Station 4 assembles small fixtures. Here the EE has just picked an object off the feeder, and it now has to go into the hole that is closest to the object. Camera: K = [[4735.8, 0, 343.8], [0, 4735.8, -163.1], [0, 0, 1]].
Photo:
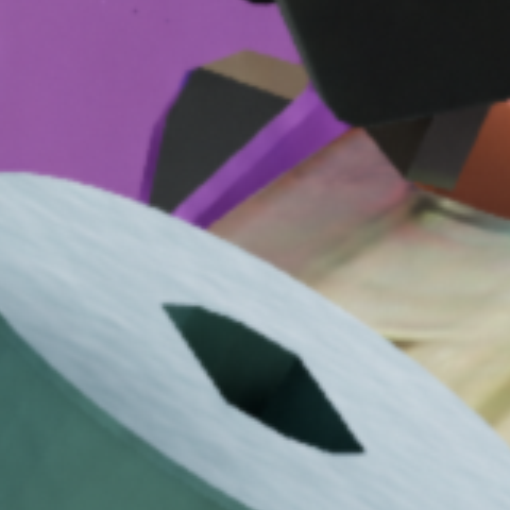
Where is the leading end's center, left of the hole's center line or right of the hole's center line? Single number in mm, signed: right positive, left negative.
-2.0

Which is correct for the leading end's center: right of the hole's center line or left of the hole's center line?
left

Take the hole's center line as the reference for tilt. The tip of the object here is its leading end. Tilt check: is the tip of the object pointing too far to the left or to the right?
right

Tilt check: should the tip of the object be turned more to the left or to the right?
left

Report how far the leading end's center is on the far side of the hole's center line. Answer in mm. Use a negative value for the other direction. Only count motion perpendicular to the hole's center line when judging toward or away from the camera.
-0.5

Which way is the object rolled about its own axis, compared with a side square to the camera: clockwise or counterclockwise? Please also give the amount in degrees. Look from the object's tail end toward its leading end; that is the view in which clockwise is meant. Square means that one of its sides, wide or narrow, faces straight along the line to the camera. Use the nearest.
counterclockwise, 32 deg

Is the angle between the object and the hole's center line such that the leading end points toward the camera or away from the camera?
away

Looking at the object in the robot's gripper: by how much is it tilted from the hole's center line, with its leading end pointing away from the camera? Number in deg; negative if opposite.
4

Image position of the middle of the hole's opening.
(263, 378)

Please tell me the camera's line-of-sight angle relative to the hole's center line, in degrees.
73 deg

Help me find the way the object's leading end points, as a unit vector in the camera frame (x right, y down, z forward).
[-0.39, 0.88, 0.26]

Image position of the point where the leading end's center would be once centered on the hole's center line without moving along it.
(409, 141)

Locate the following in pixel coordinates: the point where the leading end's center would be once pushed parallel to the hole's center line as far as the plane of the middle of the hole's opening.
(234, 362)
